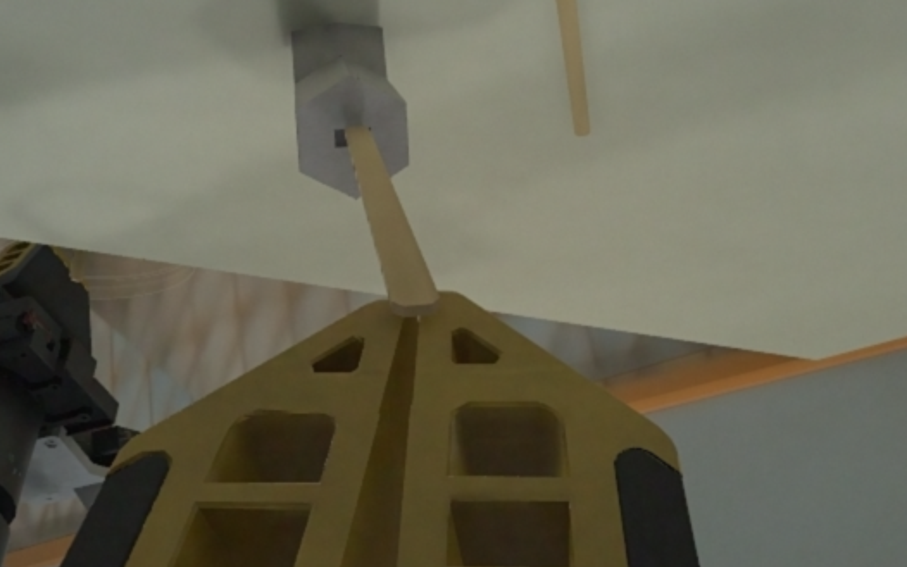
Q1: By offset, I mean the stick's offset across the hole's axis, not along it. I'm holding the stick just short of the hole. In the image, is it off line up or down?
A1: up

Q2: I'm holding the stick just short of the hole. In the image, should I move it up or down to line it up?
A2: down

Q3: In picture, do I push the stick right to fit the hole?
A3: No
